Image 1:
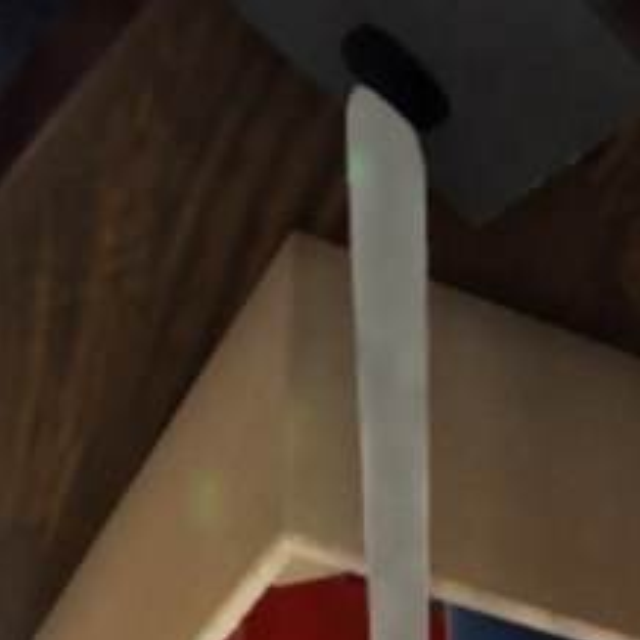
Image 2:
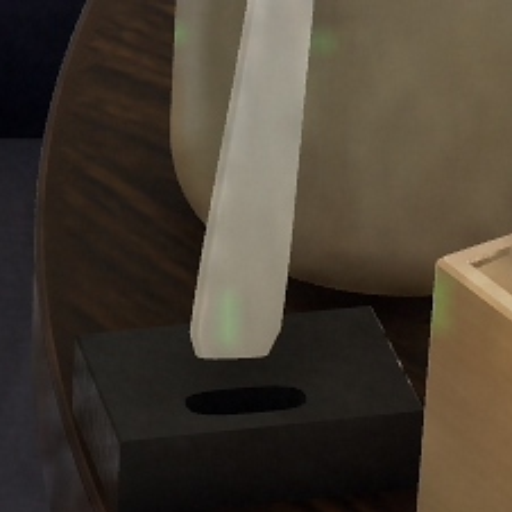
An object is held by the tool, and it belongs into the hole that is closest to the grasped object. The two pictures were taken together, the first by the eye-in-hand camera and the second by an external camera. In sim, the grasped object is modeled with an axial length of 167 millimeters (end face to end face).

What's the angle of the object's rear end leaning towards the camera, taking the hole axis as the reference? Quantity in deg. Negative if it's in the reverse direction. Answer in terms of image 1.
-4

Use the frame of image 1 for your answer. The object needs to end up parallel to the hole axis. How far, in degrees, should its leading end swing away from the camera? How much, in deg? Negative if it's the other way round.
+4

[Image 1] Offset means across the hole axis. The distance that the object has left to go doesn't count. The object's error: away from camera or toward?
Toward the camera.

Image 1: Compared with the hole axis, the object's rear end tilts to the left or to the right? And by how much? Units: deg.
1° right

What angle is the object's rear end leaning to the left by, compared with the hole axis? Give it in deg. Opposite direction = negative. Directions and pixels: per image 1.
-1
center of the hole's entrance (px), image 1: [396, 79]
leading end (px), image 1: [385, 113]
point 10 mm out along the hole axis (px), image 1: [397, 131]
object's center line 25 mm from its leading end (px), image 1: [389, 262]
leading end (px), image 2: [232, 353]
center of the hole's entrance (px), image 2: [245, 400]
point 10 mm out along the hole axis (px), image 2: [248, 348]
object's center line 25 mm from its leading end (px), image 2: [250, 222]
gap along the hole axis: 0.0091 m
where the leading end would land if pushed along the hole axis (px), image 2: [229, 401]
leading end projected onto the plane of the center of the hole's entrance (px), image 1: [384, 66]
